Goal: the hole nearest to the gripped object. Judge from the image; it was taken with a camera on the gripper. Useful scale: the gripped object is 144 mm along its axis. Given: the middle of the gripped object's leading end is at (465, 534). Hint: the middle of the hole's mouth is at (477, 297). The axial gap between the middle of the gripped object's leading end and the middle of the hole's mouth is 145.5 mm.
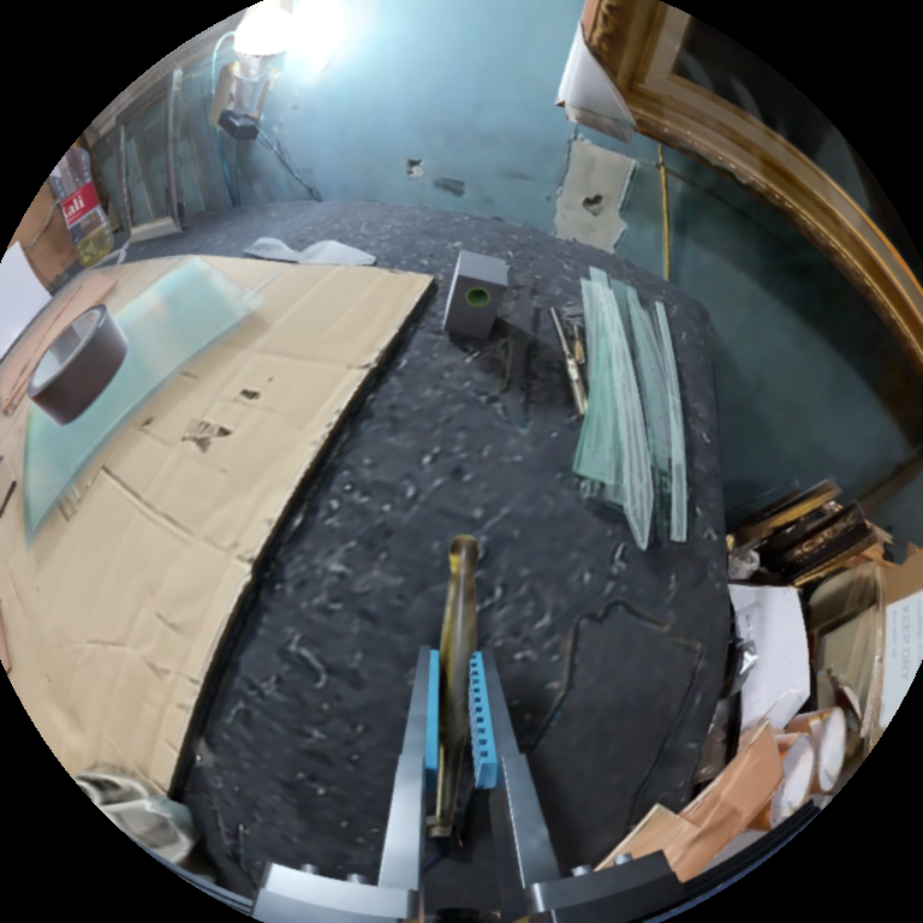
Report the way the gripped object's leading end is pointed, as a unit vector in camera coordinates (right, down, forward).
[0.07, -0.95, 0.30]
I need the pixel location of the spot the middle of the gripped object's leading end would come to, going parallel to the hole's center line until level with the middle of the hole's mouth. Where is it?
(477, 296)
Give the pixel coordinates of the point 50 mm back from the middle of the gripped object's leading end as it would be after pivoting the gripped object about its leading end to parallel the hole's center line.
(457, 677)
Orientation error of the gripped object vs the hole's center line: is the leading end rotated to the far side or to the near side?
Near side
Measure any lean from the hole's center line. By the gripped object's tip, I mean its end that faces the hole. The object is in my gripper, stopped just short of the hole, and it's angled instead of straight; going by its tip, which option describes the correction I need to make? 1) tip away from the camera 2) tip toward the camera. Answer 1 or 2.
1
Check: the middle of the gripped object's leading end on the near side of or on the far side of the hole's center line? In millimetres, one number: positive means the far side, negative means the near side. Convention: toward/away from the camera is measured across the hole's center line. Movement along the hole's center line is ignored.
-0.7
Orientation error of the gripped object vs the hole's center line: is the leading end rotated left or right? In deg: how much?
Right, 1 degree
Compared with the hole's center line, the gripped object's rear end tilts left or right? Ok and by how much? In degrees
Left, 1 degree
